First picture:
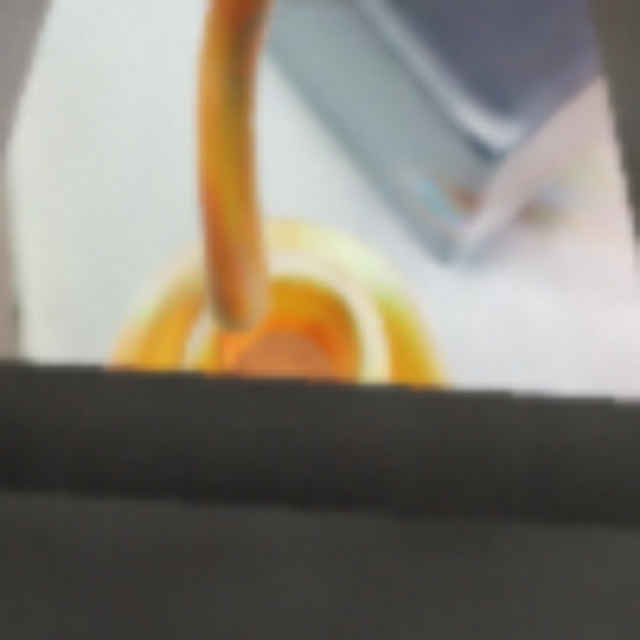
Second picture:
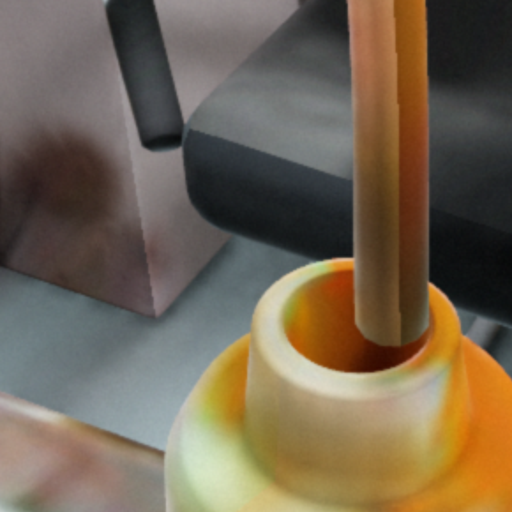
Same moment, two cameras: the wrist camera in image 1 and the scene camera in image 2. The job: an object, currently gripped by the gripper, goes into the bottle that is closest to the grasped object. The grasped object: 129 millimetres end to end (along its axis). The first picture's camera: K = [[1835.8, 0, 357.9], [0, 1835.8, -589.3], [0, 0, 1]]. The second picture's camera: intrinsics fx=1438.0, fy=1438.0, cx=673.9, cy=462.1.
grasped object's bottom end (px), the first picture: (238, 306)
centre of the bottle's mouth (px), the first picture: (292, 347)
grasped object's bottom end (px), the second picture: (393, 323)
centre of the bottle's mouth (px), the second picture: (357, 320)
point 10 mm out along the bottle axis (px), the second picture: (356, 242)
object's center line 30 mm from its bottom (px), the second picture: (367, 67)
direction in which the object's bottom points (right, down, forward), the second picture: [-0.09, 0.59, 0.81]
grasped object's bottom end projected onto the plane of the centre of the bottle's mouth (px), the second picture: (392, 361)
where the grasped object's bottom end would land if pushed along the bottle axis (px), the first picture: (236, 321)

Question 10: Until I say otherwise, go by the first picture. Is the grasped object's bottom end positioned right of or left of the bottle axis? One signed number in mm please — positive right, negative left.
-6.5

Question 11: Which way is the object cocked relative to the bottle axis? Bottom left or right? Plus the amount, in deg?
right, 1°

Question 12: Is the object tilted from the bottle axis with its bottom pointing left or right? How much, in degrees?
right, 1°

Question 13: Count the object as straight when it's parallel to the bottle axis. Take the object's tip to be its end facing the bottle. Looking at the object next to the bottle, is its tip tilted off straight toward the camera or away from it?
Its tip is tilted off toward the camera.

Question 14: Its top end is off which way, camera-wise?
Away from the camera.

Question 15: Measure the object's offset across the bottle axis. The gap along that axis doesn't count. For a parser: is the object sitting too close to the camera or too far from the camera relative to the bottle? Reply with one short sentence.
It is too far from the camera.

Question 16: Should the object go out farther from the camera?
No
